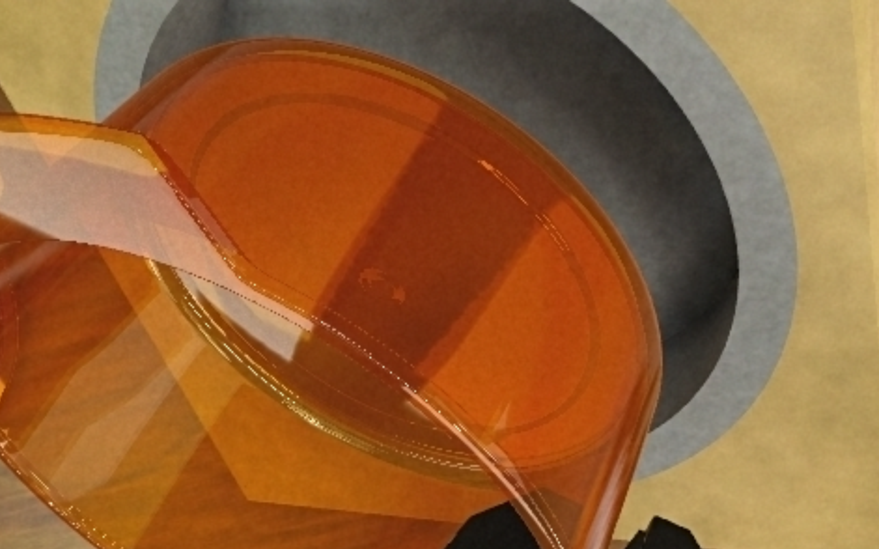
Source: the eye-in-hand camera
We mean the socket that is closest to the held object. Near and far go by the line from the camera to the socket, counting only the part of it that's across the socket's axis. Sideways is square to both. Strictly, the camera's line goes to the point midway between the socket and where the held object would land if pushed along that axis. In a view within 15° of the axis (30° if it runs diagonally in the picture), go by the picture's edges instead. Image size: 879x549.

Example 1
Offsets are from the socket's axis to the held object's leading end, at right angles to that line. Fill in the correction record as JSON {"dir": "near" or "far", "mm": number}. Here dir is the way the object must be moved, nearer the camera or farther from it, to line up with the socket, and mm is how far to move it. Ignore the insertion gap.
{"dir": "near", "mm": 5.8}
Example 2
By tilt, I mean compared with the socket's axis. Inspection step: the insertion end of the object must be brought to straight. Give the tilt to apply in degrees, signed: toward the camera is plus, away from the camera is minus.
-6°
